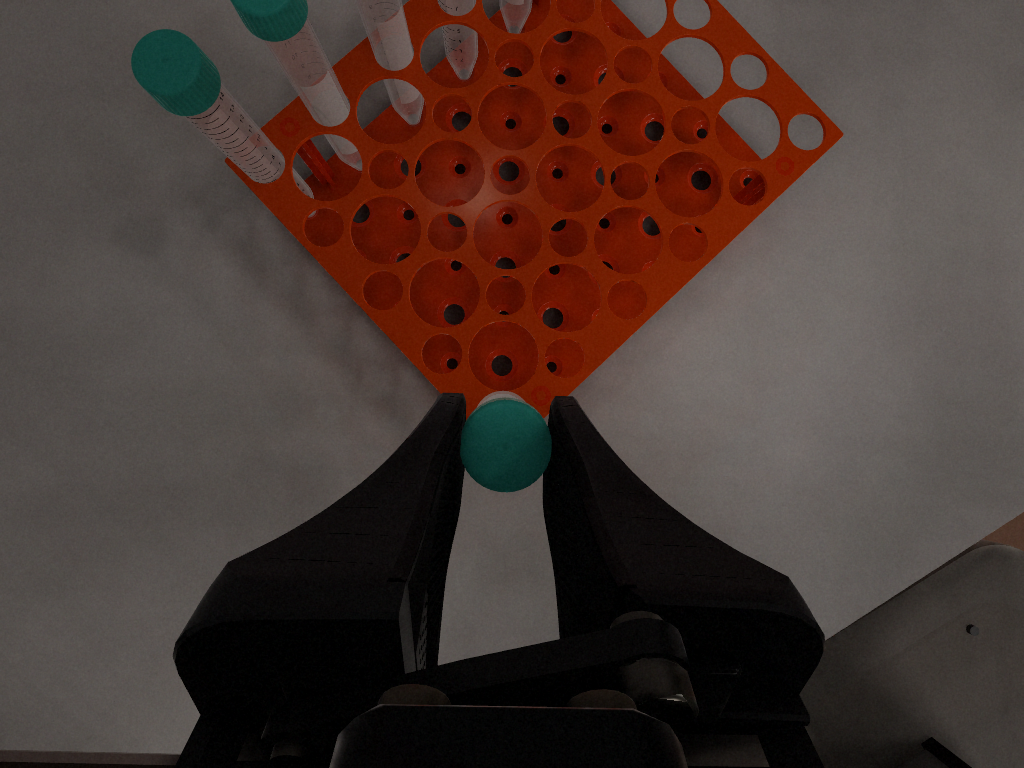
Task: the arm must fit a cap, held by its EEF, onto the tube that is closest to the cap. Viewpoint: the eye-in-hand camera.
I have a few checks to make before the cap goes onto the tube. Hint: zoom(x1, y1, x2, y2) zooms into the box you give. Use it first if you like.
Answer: zoom(420, 360, 570, 510)
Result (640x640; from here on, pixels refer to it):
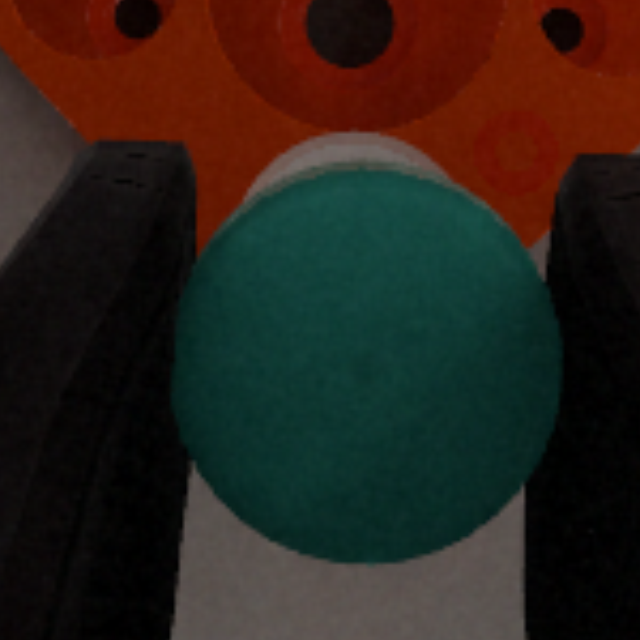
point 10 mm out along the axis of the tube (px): [355, 258]
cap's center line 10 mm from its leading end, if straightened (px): [368, 364]
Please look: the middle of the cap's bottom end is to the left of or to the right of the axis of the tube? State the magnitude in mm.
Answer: right, 0.2 mm
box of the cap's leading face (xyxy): [174, 161, 553, 540]
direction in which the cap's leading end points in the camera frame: [-0.02, 0.03, 1.00]
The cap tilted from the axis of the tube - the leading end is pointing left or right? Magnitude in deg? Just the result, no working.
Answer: right, 1 deg
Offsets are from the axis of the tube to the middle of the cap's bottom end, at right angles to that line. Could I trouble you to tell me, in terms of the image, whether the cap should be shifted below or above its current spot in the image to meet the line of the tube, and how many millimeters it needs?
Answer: Above, 4.6 mm
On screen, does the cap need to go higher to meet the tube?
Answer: Yes
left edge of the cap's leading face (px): [173, 350]
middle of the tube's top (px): [353, 254]
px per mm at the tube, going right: 14.6
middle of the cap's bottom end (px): [364, 350]
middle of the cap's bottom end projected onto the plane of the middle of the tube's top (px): [356, 321]
